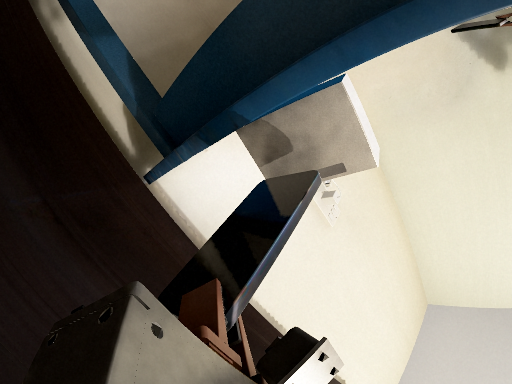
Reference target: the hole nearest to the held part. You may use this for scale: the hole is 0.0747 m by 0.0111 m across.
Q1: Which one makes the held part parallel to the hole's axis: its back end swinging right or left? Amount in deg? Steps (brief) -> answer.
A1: Leading end at (291, 178)
50 mm back along its center line: (268, 208)
If it were straight, that would be at (272, 209)
The difference has a component of 4.5 px left
At about 1.14 px/mm, that's 4.5 / 1.14 = 3.9 mm
Its back end leans asin(3.9 / 50) = 4° that way, so its leading end points right
=> Right, 4°

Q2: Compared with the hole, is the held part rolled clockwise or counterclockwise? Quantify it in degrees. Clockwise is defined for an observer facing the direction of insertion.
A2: Clockwise, 3°

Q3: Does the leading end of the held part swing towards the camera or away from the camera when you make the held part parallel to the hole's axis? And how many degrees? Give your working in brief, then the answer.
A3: If it were straight, the held part would be seen about 39° from end-on
It's seen about 42° from end-on
Its back end leans 42 - 39 = 3° away from the camera, so its leading end points towards the camera
=> Away, 3°
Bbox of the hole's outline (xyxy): [280, 162, 347, 188]
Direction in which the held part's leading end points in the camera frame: [0.50, -0.57, 0.65]
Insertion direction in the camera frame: [0.42, -0.58, 0.70]
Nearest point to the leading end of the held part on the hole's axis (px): (308, 183)
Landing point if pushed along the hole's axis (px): (295, 171)
